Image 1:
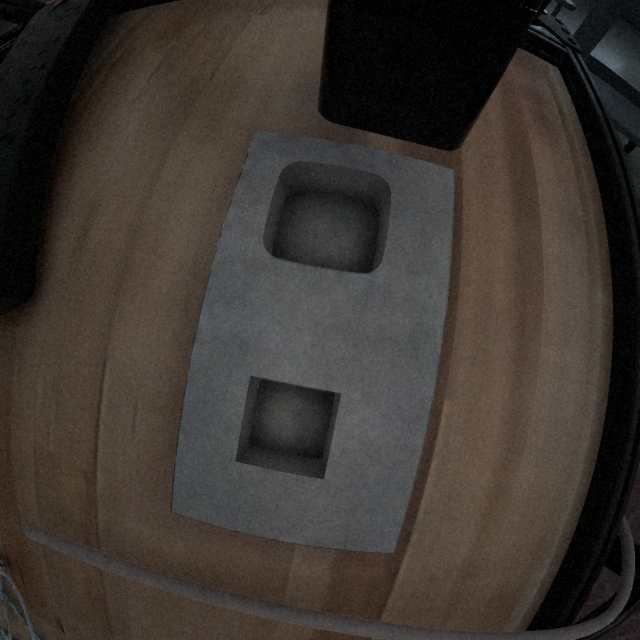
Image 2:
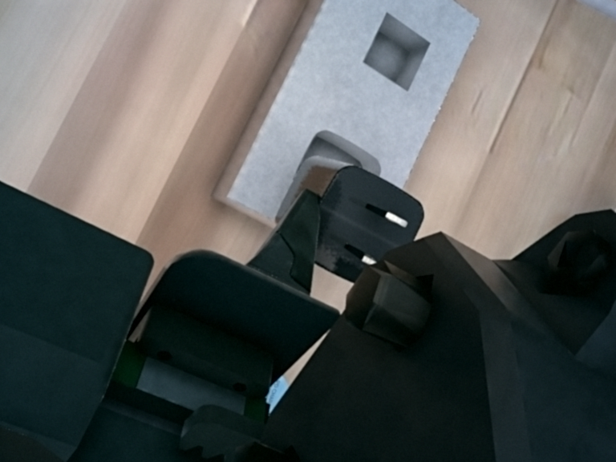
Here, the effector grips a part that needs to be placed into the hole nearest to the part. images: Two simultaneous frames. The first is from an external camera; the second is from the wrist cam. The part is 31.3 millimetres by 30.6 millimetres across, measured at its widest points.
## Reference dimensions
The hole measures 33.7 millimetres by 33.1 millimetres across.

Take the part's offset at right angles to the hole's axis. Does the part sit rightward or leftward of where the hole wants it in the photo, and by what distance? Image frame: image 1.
Rightward, 9 mm

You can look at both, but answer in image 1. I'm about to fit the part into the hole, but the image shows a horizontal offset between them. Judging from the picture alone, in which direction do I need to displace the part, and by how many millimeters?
Left, 9 mm.

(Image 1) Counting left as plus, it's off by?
-9 mm

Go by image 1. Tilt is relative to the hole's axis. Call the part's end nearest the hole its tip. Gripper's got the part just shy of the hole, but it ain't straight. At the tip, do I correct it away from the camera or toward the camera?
Away

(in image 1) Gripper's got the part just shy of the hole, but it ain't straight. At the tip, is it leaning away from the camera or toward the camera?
Toward

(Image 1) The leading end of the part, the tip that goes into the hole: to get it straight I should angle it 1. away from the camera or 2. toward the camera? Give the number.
1

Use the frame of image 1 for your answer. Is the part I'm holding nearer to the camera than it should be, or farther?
It's farther than it should be.
